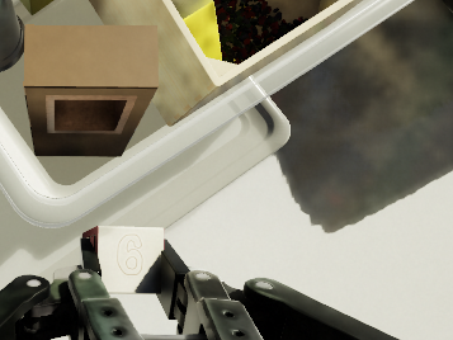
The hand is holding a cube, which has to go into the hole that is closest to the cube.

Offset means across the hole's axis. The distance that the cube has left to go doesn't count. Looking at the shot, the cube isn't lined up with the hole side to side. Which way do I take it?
Left

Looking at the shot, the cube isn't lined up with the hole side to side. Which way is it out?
Right

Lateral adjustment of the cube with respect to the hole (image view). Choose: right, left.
Left
